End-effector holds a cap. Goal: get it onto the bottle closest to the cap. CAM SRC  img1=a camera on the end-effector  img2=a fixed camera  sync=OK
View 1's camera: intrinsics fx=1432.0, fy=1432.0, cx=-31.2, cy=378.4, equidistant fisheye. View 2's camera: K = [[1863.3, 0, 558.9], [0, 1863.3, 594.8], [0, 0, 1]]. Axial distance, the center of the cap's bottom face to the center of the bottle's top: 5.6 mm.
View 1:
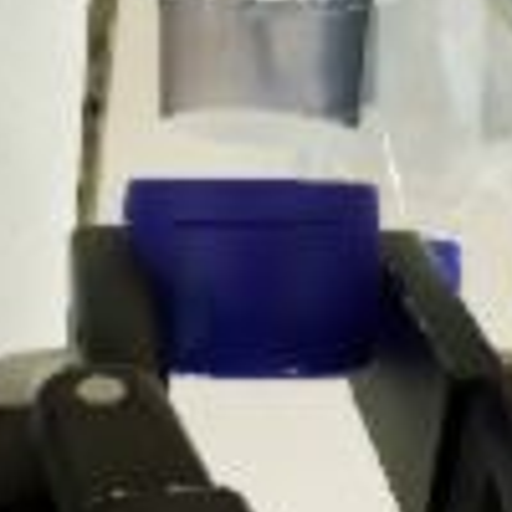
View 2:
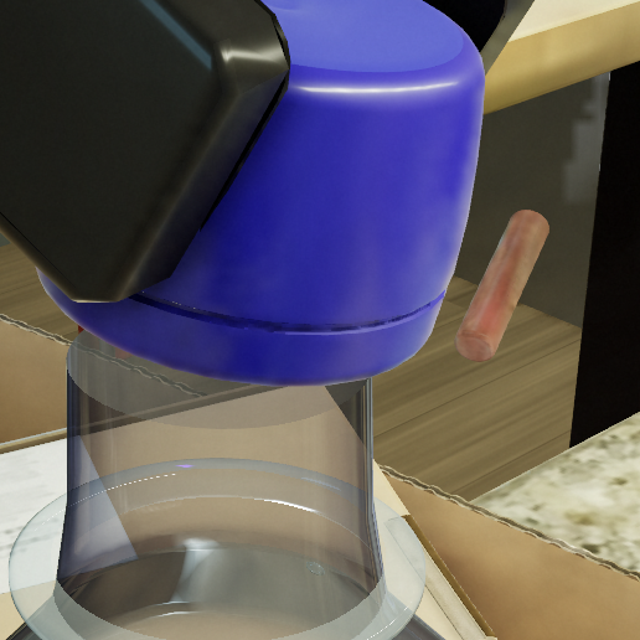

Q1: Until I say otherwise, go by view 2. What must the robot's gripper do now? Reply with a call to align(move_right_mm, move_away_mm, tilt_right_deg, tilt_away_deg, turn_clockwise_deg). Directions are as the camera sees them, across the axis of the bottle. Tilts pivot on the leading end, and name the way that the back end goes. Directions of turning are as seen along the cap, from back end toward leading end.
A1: align(-1.3, 1.1, -8, 1, 0)
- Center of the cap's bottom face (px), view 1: [251, 179]
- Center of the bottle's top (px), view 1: [258, 130]
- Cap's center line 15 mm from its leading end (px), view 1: [250, 310]
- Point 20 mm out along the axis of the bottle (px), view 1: [249, 305]
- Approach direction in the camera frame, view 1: [0.07, -1.00, -0.01]
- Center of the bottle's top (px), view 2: [220, 356]
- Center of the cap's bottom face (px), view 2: [237, 295]
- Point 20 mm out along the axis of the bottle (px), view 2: [218, 97]
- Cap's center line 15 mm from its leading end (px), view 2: [267, 99]
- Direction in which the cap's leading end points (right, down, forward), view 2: [-0.23, 0.82, 0.52]
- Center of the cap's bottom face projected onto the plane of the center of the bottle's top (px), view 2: [237, 363]
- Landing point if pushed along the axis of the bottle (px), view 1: [254, 132]
